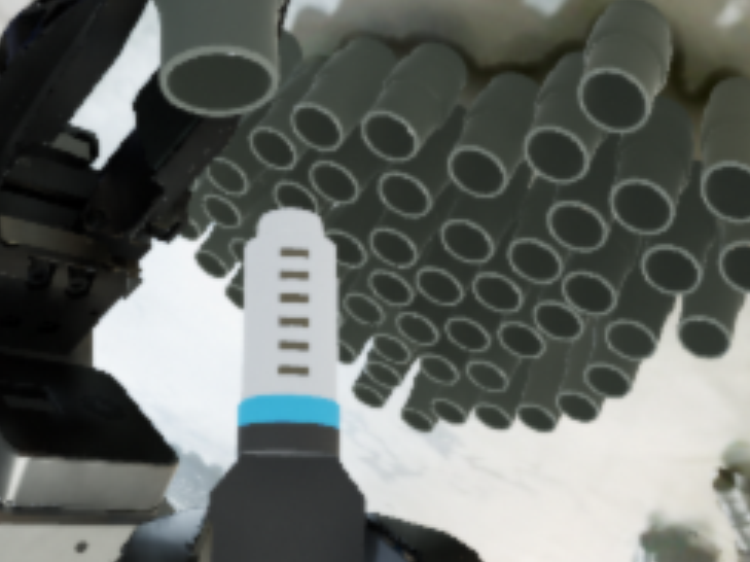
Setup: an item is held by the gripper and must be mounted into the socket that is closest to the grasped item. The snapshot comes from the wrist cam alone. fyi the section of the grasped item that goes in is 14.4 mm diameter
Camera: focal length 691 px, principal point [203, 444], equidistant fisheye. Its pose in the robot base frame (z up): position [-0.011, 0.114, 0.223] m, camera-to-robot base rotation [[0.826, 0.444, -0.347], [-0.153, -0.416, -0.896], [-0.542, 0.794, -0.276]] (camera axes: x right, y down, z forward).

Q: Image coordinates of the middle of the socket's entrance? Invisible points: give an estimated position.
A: [219, 85]
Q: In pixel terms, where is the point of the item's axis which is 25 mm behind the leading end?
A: [289, 371]
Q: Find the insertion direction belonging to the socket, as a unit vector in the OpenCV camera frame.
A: [0.00, -0.99, 0.13]
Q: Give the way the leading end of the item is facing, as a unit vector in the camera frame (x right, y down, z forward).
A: [0.04, -0.99, 0.13]
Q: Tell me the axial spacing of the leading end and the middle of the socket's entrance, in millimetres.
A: 26.8
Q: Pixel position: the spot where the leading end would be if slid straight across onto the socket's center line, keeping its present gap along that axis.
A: [219, 218]
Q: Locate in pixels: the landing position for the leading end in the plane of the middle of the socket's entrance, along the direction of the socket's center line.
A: [283, 89]
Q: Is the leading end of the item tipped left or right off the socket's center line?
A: right
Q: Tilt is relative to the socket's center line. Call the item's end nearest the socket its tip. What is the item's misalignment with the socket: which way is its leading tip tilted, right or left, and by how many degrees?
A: Right, 2 degrees
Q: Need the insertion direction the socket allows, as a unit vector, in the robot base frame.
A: [-0.48, 0.30, -0.82]
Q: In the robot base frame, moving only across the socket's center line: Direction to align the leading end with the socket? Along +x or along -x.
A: -x
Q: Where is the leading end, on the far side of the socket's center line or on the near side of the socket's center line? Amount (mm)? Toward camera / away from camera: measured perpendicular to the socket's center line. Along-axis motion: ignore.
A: 1.7 mm to the far side
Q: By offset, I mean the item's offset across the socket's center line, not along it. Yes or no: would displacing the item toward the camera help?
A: Yes
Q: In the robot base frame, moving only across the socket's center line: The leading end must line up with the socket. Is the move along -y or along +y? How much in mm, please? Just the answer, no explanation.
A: 2.5 mm +y
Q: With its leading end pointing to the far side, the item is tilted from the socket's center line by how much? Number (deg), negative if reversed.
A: 1
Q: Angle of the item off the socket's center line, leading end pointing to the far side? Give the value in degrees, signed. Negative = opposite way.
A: 1
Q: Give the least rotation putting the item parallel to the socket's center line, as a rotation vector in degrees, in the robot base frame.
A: [1, 2, 0]
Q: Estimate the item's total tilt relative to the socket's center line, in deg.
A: 2
